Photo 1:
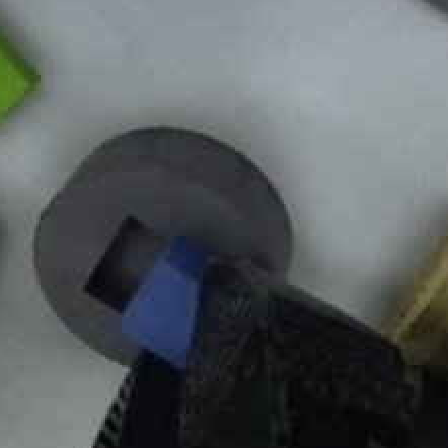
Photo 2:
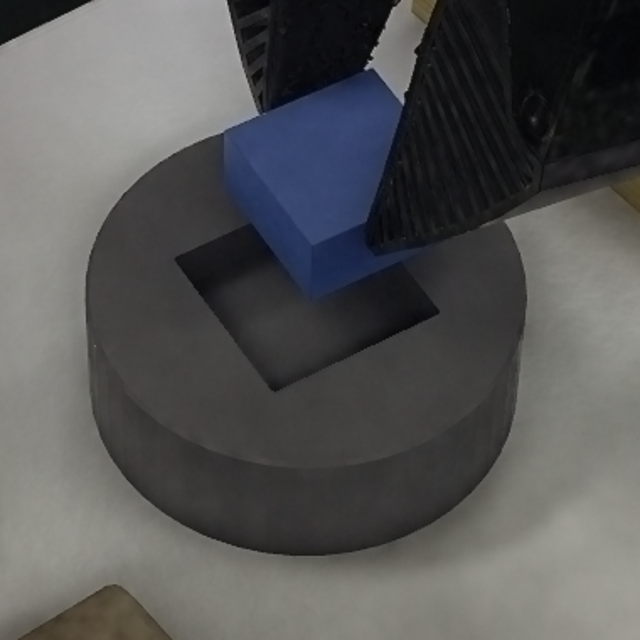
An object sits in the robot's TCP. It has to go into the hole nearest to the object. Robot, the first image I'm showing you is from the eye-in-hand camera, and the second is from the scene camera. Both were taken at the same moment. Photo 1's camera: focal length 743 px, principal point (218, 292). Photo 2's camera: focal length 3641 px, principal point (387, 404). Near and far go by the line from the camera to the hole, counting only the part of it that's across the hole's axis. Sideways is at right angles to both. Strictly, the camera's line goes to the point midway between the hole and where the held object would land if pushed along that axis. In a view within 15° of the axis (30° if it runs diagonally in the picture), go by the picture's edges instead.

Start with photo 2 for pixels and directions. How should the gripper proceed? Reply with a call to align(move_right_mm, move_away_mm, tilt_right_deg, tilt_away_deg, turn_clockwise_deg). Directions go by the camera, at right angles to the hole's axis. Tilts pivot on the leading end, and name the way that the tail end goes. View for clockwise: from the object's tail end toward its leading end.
align(-4.4, -10.9, 0, -1, -1)
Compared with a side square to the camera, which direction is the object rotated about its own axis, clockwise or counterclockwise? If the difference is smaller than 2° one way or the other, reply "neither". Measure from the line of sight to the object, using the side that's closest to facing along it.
Counterclockwise
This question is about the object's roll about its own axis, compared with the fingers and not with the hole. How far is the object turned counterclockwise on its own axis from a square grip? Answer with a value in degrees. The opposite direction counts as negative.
-1
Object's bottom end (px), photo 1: (197, 294)
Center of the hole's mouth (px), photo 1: (152, 283)
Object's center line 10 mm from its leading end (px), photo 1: (186, 320)
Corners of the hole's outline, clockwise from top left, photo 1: (127, 214), (228, 276), (175, 345), (82, 290)
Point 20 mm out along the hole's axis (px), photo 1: (126, 335)
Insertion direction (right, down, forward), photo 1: [0.22, -0.58, 0.79]
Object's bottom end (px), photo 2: (341, 211)
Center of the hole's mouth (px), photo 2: (306, 285)
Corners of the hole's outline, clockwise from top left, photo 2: (172, 258), (338, 182), (441, 312), (273, 392)
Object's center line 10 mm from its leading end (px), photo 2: (342, 163)
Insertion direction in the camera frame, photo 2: [-0.04, 0.59, 0.80]
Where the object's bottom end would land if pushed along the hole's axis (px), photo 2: (340, 225)
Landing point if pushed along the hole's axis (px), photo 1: (200, 286)
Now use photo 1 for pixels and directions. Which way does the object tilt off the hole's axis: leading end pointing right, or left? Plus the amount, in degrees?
Left, 1°
